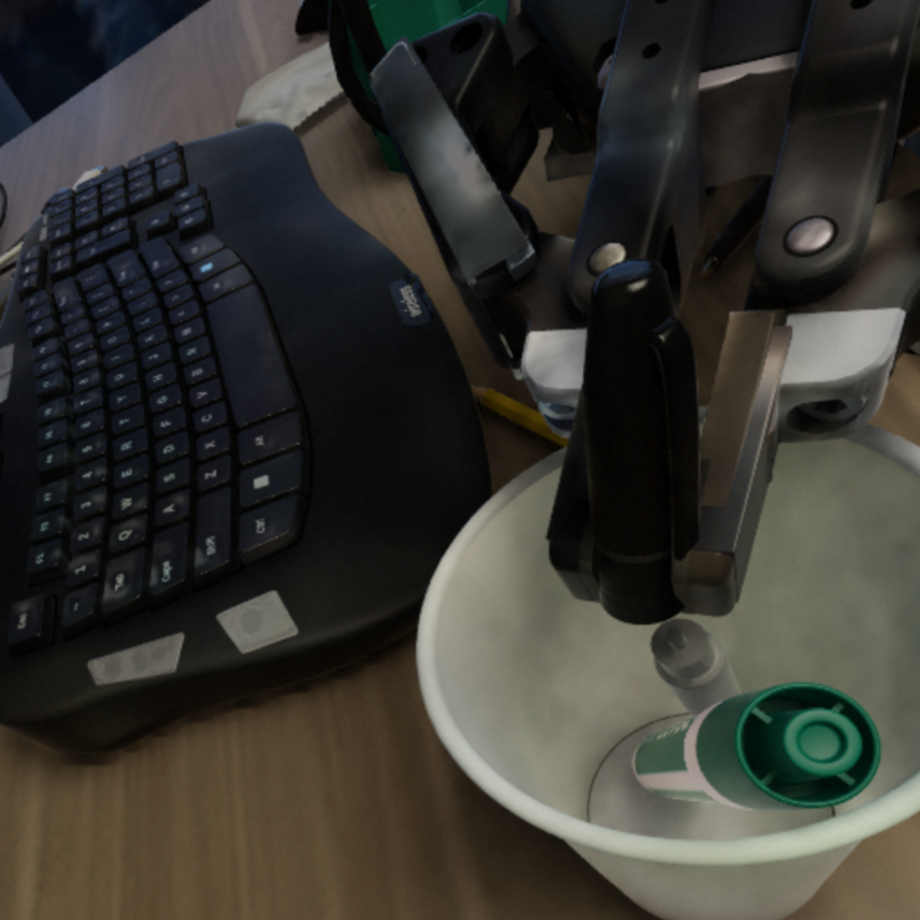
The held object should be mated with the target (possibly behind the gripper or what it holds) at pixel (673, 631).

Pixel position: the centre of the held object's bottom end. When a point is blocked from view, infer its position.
(644, 593)
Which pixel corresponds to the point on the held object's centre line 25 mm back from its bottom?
(637, 463)
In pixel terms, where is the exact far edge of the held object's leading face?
(639, 563)
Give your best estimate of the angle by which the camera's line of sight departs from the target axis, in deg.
32 degrees
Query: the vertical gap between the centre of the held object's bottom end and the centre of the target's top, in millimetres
19.9 mm
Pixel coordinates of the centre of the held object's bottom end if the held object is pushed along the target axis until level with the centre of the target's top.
(655, 659)
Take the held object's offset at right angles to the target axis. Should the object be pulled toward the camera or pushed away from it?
pushed
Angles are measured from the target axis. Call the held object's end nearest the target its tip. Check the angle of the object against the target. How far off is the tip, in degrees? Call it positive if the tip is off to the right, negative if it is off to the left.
-4°
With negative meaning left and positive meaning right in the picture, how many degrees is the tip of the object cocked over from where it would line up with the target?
-4°
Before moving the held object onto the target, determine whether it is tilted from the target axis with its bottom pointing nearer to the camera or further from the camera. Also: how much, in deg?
Nearer, 6 degrees
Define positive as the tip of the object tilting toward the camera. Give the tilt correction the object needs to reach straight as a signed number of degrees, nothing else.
-6
